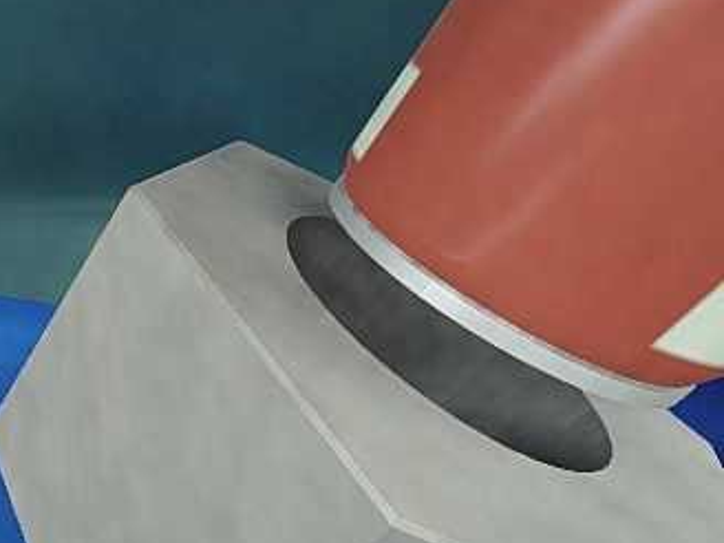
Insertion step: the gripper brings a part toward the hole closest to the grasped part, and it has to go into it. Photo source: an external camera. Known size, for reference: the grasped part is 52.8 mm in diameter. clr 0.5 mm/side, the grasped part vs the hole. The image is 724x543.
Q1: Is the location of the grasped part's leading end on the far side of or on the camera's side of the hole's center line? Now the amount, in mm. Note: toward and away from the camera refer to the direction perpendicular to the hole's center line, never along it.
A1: camera's side, 0.2 mm
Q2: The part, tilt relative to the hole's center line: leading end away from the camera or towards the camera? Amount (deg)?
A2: away, 1.3 deg
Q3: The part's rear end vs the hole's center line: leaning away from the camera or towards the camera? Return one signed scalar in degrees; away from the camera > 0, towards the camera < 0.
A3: -1.3
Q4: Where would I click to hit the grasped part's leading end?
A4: (486,275)
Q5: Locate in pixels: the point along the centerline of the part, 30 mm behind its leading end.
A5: (645,97)
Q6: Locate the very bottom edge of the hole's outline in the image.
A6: (613,455)
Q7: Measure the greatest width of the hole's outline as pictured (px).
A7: 399 px
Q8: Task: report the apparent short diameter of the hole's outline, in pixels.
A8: 114 px
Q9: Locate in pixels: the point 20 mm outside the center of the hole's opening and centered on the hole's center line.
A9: (534,225)
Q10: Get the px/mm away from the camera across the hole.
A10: 2.1
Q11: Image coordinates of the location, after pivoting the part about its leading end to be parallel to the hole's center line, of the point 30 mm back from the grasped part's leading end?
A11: (661,105)
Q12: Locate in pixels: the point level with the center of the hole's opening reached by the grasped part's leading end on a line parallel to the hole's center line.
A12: (437,322)
